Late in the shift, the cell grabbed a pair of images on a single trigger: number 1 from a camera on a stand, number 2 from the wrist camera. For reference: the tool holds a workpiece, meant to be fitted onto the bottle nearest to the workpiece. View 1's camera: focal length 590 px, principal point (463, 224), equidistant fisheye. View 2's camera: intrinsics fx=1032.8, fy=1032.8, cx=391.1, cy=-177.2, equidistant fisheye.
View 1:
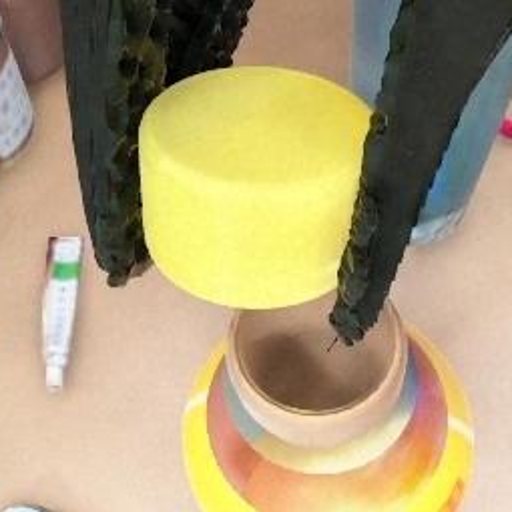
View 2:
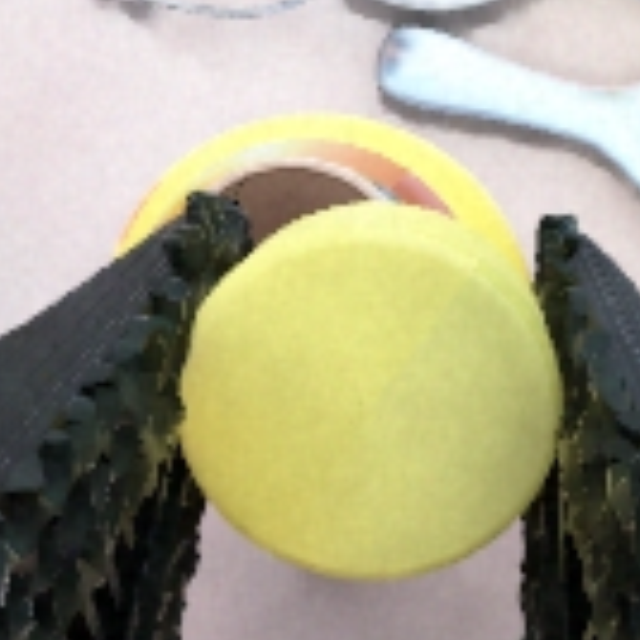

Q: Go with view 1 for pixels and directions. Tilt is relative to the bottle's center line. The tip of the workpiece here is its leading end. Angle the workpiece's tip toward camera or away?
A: away

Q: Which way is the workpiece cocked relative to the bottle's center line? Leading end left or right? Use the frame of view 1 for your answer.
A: left

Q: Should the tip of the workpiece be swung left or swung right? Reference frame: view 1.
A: It should be swung right.

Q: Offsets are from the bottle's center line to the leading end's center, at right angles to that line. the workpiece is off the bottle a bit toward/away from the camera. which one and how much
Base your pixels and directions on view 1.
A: away, 12.2 mm

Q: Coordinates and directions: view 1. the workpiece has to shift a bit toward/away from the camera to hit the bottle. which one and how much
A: toward, 12.2 mm
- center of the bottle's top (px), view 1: (315, 336)
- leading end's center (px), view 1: (256, 225)
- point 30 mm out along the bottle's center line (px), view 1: (304, 208)
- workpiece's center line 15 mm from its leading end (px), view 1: (261, 129)
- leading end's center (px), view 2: (379, 365)
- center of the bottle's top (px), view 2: (289, 274)
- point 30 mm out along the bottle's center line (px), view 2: (258, 226)
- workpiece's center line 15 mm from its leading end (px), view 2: (366, 408)
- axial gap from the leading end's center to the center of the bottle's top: 1.15 cm
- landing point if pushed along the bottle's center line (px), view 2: (378, 369)
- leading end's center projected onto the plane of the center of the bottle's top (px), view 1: (265, 269)
